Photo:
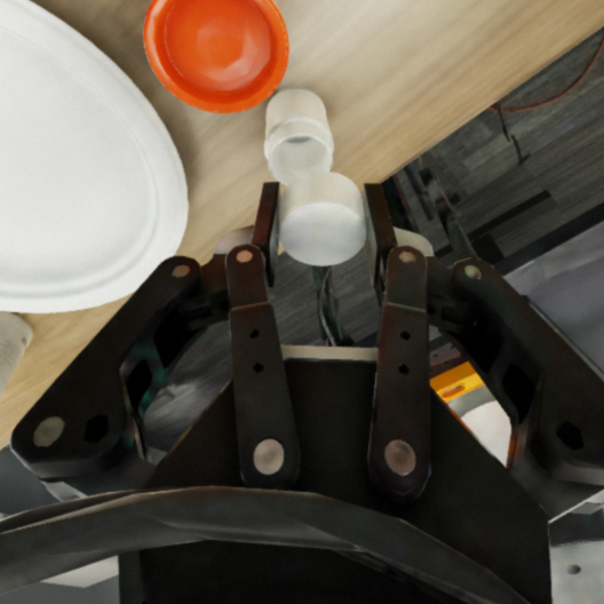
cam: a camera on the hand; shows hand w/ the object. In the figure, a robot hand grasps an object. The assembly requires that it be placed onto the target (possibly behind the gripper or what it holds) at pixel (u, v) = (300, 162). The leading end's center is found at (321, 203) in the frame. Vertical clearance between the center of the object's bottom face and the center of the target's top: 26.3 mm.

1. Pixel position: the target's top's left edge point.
(267, 165)

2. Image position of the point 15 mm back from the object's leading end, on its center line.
(322, 229)

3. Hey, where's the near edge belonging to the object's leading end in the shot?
(318, 170)

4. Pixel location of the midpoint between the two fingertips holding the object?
(321, 200)

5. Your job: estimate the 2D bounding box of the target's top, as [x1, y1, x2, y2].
[267, 133, 332, 188]

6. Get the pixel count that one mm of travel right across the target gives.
2.2

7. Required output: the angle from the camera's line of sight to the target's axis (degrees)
34

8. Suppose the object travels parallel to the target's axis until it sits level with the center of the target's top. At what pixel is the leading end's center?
(316, 166)

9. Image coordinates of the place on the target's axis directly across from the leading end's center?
(303, 198)

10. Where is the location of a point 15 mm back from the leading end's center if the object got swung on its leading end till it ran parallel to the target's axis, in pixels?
(324, 228)

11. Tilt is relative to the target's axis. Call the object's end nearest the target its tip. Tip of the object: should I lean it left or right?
Left.

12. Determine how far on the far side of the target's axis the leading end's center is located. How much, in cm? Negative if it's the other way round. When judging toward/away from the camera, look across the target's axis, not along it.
0.33
